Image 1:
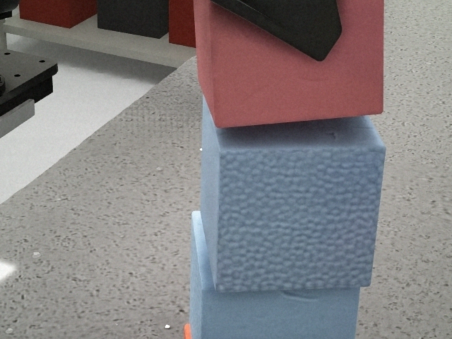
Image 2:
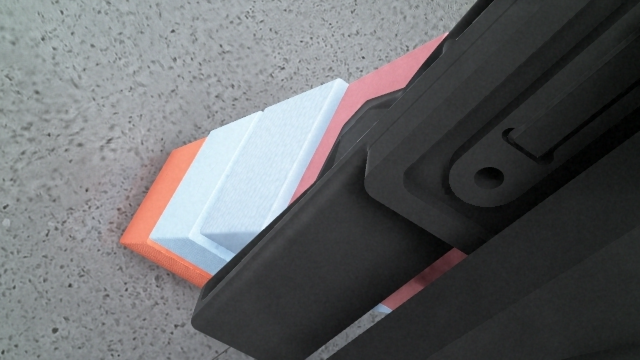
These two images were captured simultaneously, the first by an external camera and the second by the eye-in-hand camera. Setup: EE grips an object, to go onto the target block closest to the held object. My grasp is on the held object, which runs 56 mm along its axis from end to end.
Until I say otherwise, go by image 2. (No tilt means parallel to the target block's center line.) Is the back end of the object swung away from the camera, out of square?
No
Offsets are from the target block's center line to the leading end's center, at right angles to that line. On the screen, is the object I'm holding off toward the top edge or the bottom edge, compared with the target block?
bottom
